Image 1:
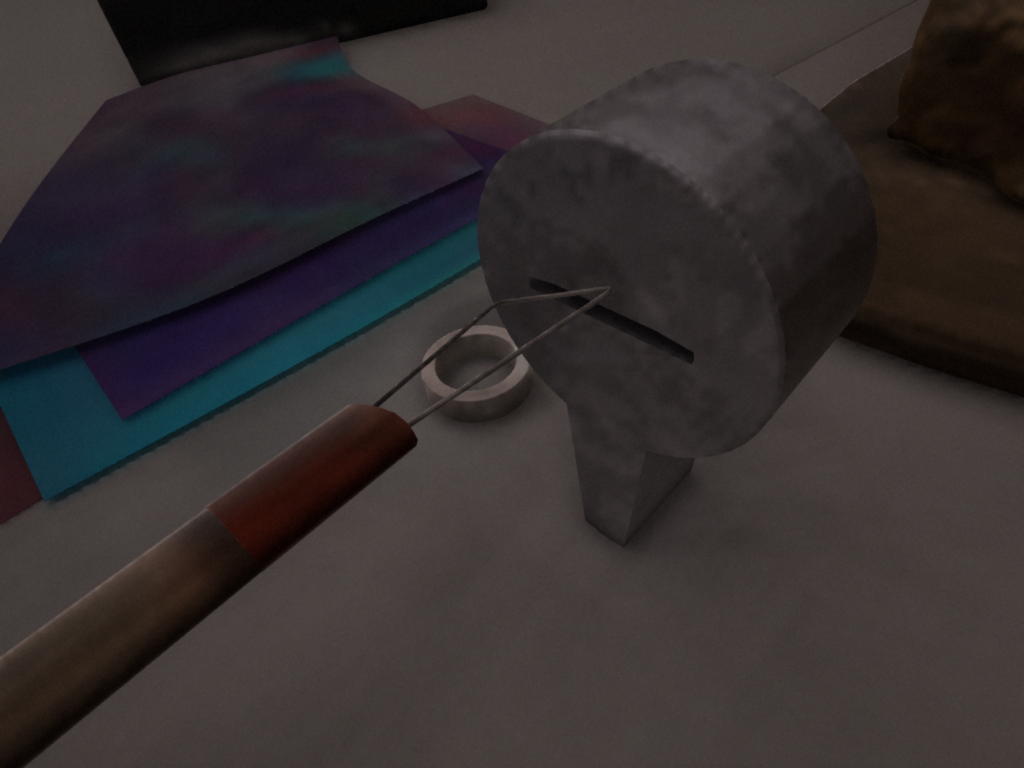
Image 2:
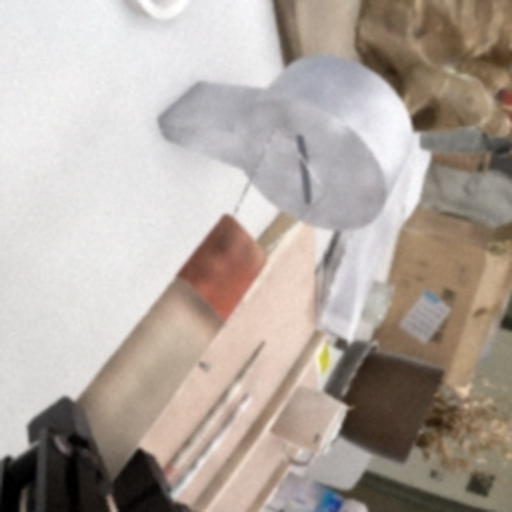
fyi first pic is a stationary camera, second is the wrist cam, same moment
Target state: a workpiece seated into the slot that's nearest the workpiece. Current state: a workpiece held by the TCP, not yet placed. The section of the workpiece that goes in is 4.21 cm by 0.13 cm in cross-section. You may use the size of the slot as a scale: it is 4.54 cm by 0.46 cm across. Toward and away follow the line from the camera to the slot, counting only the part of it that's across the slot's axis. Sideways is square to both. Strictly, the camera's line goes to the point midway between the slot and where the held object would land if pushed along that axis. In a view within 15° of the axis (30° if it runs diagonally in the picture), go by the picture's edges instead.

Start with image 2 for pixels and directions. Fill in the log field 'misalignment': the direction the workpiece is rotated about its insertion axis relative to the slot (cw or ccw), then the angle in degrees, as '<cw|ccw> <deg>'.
ccw 29
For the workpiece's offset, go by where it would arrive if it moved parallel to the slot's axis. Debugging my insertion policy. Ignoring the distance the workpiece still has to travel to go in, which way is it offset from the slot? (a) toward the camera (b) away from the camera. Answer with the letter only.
a
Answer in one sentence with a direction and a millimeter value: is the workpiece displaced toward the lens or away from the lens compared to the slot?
It is displaced 12 mm toward the lens.
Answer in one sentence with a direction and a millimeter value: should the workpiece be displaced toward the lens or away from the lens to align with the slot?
It should be displaced 12 mm away from the lens.
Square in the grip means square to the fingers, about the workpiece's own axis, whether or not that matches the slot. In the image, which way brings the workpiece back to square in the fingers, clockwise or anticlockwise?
clockwise
